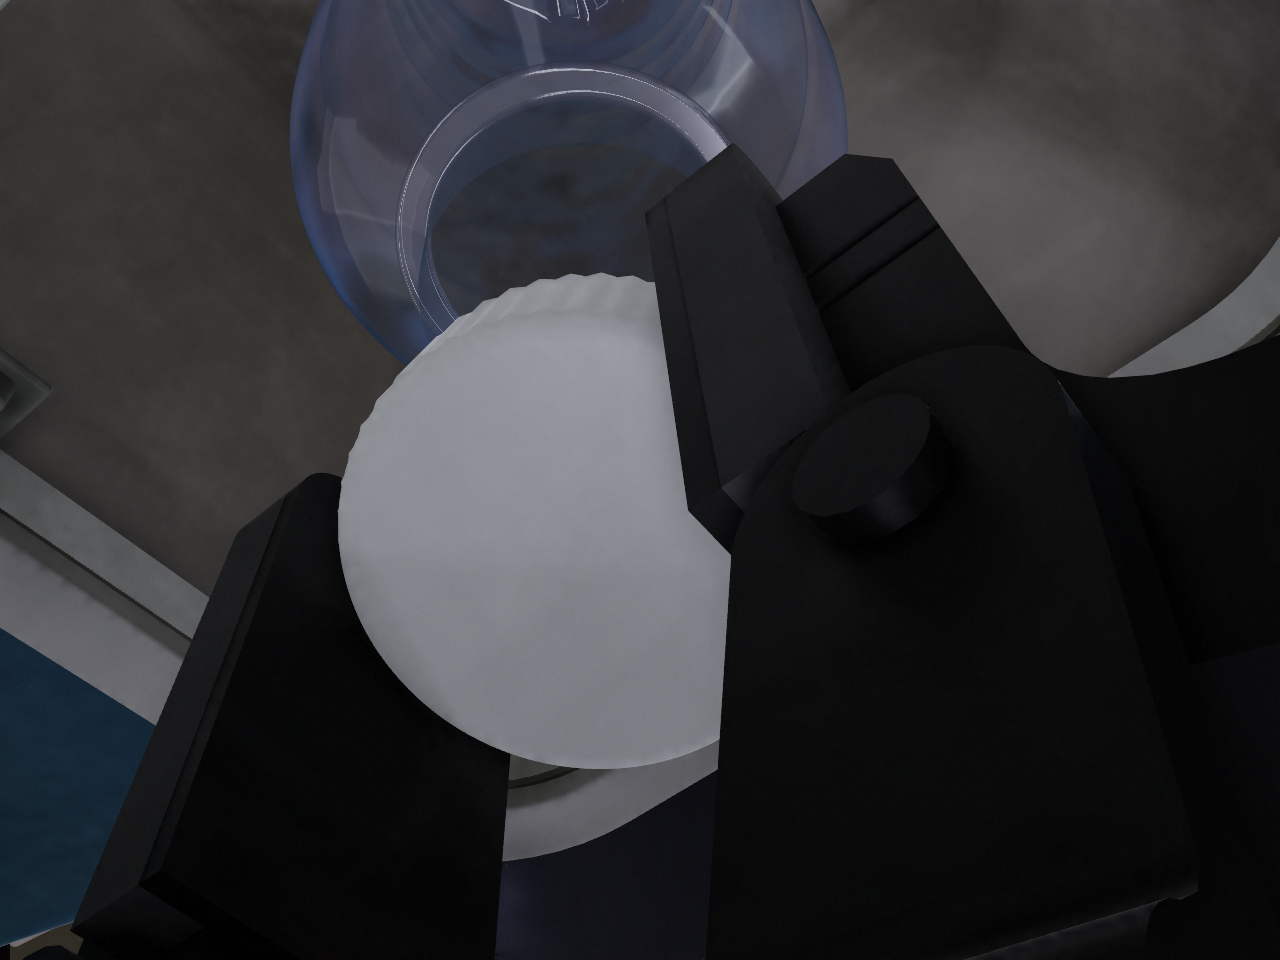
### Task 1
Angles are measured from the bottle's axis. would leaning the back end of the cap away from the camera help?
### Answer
yes

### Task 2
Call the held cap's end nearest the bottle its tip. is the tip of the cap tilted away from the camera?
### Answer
yes

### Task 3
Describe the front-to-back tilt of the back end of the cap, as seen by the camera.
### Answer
Leaning toward the camera

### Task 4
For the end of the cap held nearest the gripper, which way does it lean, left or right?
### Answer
left

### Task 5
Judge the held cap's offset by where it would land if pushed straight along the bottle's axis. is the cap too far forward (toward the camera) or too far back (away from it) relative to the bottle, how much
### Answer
too far back, 6.0 mm

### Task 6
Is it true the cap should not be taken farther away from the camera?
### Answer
Yes

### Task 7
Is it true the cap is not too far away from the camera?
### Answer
No
